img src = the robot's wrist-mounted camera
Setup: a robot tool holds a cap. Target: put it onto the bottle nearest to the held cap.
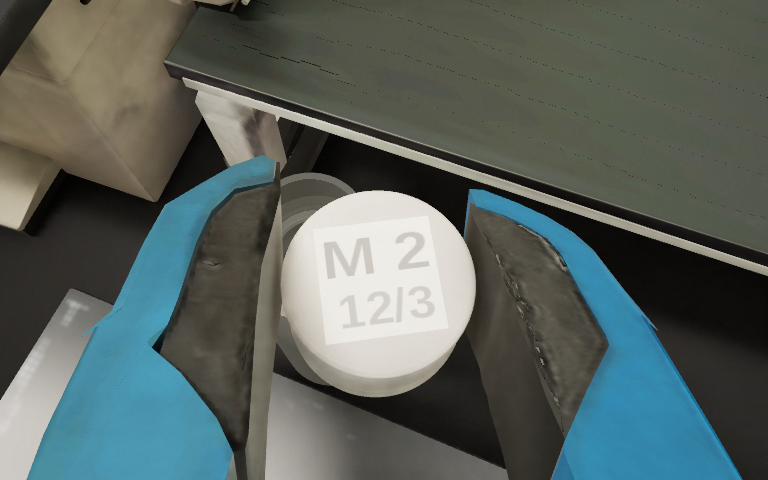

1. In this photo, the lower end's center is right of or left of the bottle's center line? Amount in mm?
right, 15.2 mm

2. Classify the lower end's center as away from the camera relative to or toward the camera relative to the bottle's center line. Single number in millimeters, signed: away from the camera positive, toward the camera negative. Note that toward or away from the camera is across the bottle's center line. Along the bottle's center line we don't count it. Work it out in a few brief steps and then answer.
Lower end at (375, 309), bottle at (308, 226)
Gap along the axis ≈ 19.4 mm
Pushed straight on, it lands at (374, 327)
Its miss has a component of 107.9 px toward the camera
Scale that way ≈ 3.38 px/mm
Offset = 107.9 / 3.38 = 31.9 mm
So: -31.9

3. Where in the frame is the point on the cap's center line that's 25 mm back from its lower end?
(378, 280)

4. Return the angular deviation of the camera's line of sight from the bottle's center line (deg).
23°

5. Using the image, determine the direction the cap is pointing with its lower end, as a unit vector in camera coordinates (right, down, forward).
[-0.04, 0.35, 0.94]

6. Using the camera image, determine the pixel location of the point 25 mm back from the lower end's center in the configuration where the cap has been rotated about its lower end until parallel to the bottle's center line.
(378, 279)

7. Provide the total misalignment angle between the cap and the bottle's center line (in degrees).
1°
